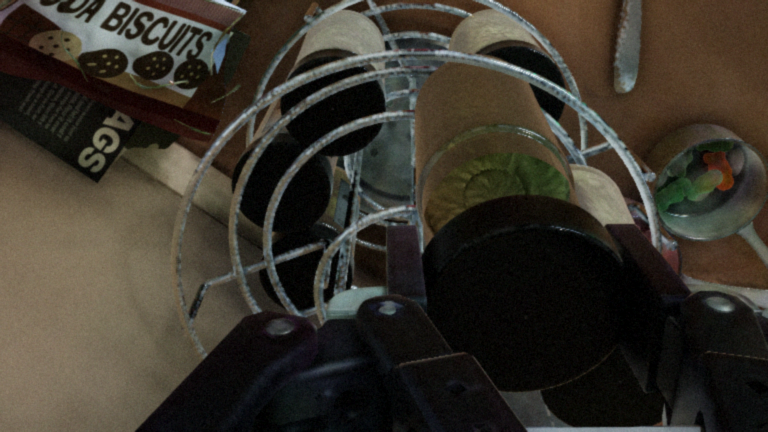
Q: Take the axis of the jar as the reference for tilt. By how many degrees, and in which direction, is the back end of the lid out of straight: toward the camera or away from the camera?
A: 5°, away from the camera
